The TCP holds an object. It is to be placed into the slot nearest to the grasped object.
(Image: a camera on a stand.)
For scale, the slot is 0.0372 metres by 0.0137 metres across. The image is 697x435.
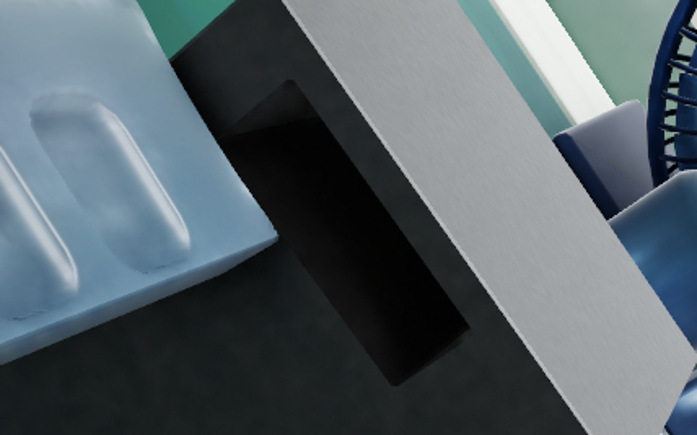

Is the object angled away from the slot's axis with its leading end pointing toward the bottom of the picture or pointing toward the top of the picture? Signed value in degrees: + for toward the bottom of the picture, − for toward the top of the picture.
1
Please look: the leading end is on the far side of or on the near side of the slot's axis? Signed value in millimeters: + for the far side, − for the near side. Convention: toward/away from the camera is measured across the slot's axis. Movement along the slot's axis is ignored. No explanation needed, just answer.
16.1
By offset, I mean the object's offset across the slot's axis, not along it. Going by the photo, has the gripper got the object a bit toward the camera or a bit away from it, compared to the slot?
A bit away from the camera, 16.1 mm.
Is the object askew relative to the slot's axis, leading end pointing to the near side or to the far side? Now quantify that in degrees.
Far side, 2 deg
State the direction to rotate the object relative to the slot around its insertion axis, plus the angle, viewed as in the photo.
counterclockwise, 6°
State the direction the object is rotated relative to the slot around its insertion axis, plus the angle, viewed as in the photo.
clockwise, 6°
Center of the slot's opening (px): [344, 238]
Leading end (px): [178, 136]
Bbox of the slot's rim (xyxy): [212, 76, 475, 389]
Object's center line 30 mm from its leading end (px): [15, 165]
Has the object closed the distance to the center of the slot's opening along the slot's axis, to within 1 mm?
Yes
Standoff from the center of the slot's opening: 0.6 mm
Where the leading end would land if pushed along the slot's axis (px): [181, 135]
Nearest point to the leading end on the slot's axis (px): [342, 239]
